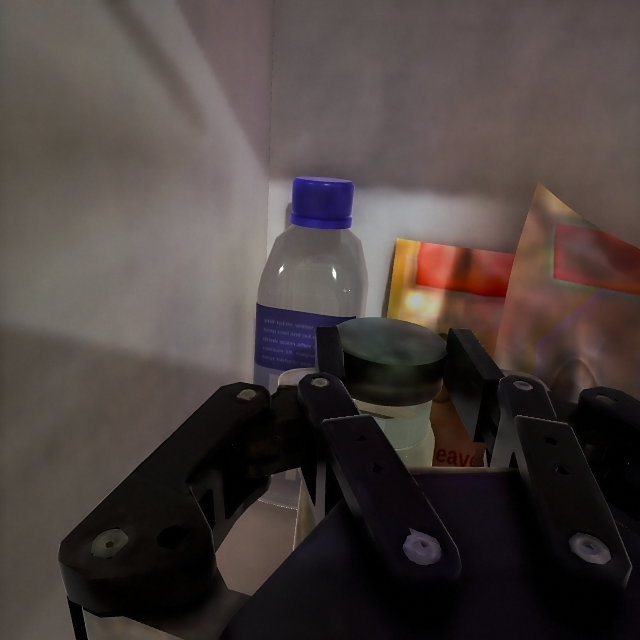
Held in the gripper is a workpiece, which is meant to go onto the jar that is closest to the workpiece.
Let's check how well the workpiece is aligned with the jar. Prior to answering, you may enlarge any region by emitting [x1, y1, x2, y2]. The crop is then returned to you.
[320, 280, 520, 480]
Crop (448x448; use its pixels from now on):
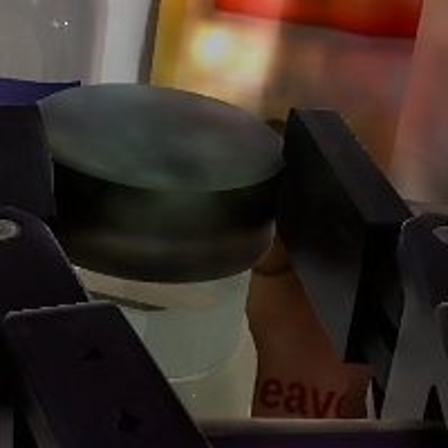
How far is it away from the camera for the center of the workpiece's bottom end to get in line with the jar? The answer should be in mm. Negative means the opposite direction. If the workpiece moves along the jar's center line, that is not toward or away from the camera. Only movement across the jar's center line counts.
-2
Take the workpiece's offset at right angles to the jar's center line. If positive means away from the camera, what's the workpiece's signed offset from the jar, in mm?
+2 mm
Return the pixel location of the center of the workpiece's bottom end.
(140, 215)
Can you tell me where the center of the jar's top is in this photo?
(136, 253)
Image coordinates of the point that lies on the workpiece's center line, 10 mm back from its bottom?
(148, 161)
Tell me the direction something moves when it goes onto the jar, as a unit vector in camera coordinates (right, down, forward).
[-0.07, 0.93, 0.35]
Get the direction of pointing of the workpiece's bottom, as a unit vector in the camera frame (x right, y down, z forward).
[-0.08, 0.94, 0.34]
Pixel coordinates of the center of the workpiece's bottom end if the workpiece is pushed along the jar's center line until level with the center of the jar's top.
(136, 247)
